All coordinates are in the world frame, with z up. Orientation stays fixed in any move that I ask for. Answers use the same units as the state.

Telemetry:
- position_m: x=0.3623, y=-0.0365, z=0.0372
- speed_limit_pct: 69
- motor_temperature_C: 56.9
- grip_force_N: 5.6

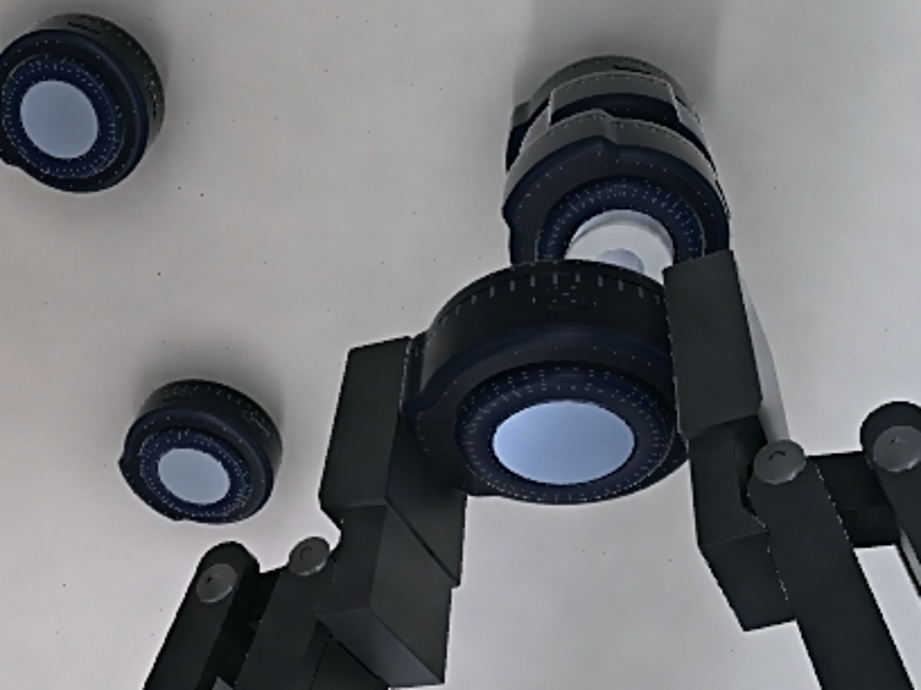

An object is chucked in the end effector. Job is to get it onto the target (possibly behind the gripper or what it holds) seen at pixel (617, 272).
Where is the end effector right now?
x=0.3623, y=-0.0365, z=0.0372
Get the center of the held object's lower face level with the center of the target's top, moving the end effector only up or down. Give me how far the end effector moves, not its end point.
x=0.0000, y=0.0000, z=-0.0272
